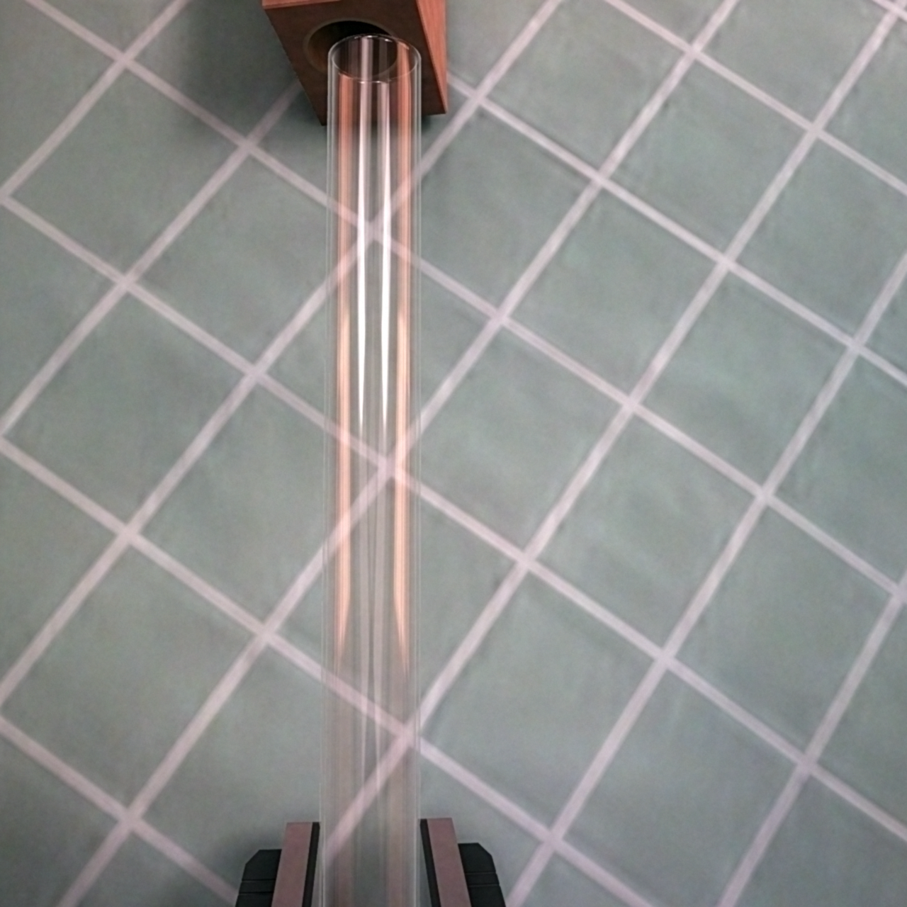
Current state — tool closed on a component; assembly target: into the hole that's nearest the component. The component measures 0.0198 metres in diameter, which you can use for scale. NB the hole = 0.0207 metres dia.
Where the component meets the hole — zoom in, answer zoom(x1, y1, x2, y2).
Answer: zoom(80, 0, 630, 550)
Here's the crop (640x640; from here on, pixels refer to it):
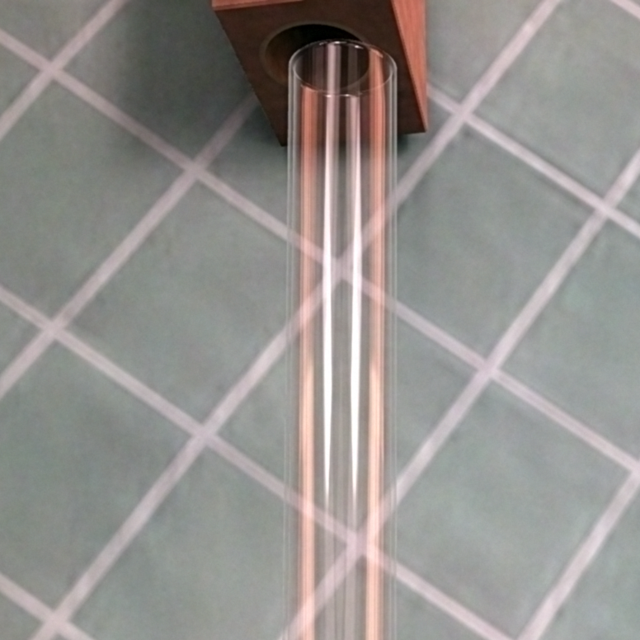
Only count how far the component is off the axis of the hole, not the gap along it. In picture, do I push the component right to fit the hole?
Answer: No
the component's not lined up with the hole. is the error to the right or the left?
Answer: to the right
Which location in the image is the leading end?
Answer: [343, 67]
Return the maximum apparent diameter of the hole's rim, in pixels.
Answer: 105 px
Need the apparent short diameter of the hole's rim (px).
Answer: 66 px
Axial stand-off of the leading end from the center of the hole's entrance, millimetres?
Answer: 11 mm
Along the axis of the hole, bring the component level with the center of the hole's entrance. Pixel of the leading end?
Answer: [342, 17]
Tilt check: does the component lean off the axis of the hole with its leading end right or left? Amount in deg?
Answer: 0°
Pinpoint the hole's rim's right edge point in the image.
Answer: [370, 60]
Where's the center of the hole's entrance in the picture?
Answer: [317, 58]
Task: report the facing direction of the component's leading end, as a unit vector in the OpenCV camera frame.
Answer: [0.00, -0.99, 0.11]
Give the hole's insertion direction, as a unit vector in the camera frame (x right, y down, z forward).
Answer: [-0.02, -0.97, 0.23]
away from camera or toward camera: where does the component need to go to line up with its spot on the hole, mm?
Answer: away from camera, 12 mm
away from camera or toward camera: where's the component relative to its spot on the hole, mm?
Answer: toward camera, 12 mm
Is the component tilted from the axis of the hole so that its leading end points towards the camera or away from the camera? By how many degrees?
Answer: Towards, 7°
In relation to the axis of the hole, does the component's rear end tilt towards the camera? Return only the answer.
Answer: No
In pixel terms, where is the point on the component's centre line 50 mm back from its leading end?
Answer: [341, 330]
